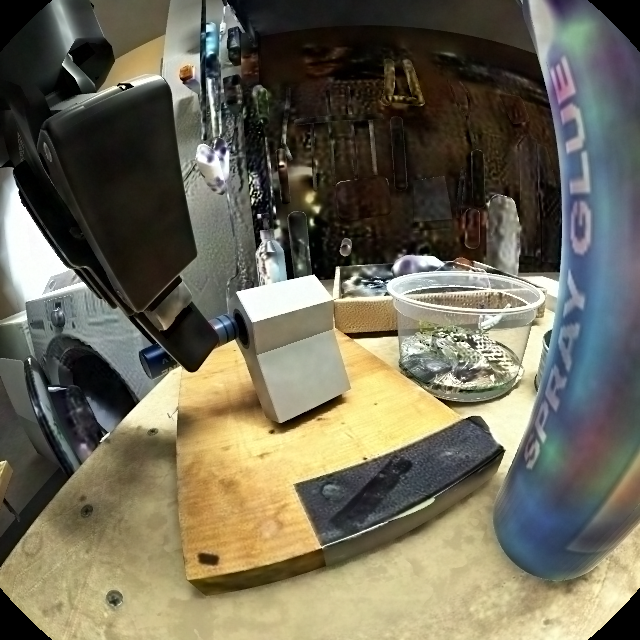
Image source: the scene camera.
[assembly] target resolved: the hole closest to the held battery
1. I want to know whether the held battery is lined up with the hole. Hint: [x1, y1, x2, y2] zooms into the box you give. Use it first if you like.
[130, 280, 280, 430]
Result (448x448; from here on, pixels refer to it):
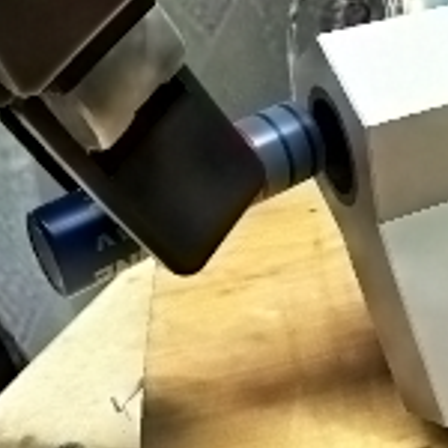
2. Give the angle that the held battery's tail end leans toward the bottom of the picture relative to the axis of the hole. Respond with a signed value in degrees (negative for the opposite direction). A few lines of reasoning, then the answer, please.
Leading end at (307, 135)
50 mm back along its center line: (47, 256)
If it were straight, that would be at (27, 218)
The difference has a component of 40.8 px toward the bottom of the picture
At about 6.67 px/mm, that's 40.8 / 6.67 = 6.1 mm
Its tail end leans asin(6.1 / 50) = 7° that way, so its leading end points toward the top of the picture
Final answer: 7
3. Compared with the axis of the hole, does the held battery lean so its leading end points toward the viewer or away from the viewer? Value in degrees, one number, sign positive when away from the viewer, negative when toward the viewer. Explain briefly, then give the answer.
If it were straight, the held battery would be seen about 75° from end-on
It's seen about 59° from end-on
Its tail end leans 75 - 59 = 16° toward the viewer, so its leading end points away from the viewer
Final answer: 16
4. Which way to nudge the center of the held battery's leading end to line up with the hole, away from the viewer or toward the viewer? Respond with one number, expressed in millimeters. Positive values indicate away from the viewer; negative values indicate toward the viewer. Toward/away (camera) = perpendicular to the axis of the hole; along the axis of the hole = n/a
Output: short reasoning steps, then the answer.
Leading end at (307, 135), hole at (331, 146)
Gap along the axis ≈ 1.5 mm
Pushed straight in, it lands at (315, 133)
Its miss has a component of 11.7 px away from the viewer
Scale that way ≈ 1.66 px/mm
Offset = 11.7 / 1.66 = 7.0 mm
Final answer: -7.0
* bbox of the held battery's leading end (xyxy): [284, 98, 332, 172]
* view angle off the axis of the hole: 73°
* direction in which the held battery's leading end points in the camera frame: [0.59, -0.33, 0.73]
